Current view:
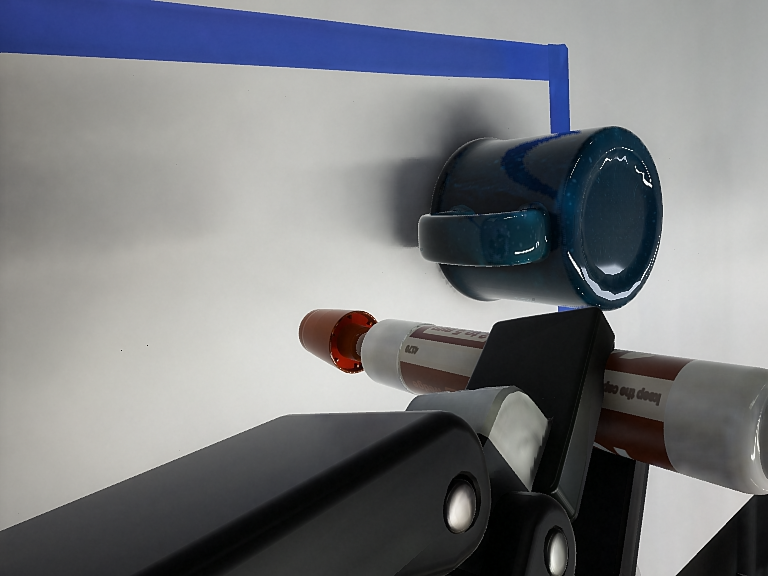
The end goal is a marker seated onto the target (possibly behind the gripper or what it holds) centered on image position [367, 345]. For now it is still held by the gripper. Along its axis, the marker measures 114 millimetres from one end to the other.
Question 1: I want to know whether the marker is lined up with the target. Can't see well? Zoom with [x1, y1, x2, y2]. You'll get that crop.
[320, 250, 500, 430]
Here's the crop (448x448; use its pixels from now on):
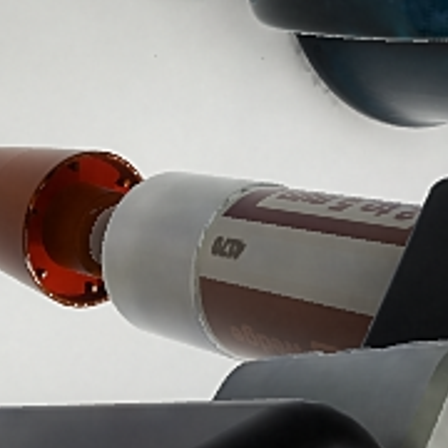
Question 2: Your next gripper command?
Tilt the marker's tail end 2° toward the bottom of the picture and 4° to the far side, pivoting on its leading end. Then push it straight on.
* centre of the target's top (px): (117, 237)
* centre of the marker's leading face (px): (169, 252)
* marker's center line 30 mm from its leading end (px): (357, 292)
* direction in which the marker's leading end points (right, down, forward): [-0.57, -0.03, 0.82]
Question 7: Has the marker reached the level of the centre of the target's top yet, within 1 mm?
no
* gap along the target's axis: 10.3 mm
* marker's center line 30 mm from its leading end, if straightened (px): (367, 309)
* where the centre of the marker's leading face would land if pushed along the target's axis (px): (115, 237)
